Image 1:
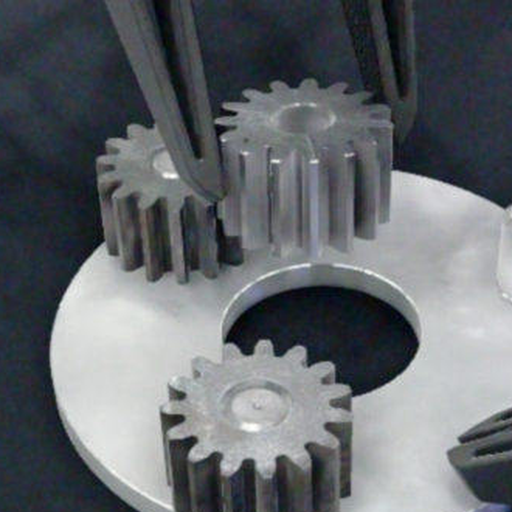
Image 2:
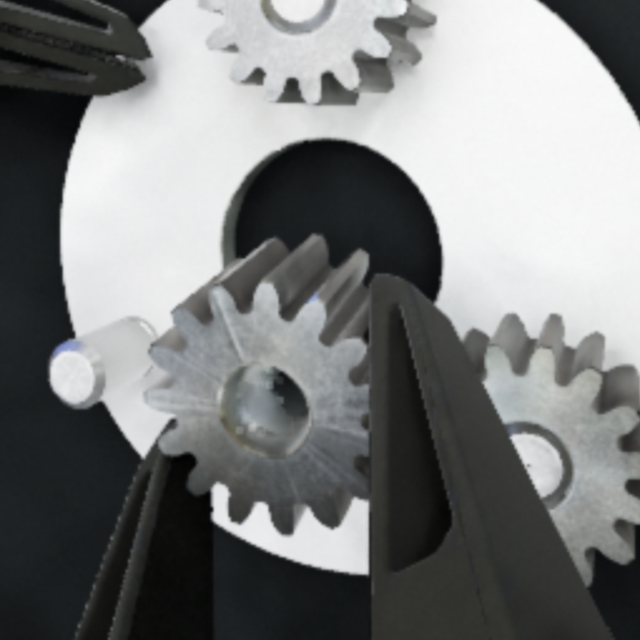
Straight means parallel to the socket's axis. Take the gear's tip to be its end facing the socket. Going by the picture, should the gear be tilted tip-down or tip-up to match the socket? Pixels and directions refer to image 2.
tip-down
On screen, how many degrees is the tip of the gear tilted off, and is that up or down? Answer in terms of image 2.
8°, up
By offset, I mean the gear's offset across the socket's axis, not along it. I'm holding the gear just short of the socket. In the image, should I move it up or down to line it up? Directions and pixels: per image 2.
up
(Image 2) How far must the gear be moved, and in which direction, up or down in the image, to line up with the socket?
12 mm up
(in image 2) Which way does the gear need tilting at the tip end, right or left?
Right
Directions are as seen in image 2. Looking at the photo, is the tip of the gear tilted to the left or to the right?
To the left.
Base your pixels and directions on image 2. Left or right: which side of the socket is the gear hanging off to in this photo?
right
